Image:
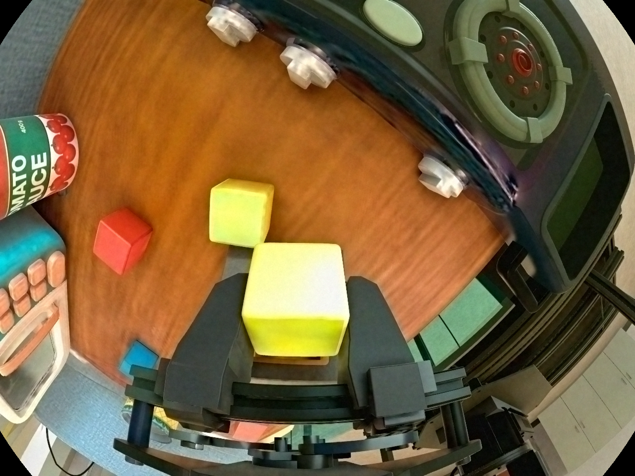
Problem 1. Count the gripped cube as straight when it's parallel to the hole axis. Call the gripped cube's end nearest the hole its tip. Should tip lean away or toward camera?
away
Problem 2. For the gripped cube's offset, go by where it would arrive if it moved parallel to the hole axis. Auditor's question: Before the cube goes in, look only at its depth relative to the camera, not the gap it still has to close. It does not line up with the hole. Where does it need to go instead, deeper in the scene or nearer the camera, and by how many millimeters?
Deeper in the scene, 6.3 mm
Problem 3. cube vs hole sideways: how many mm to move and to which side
4.3 mm, left
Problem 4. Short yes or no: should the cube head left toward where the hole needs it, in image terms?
Yes
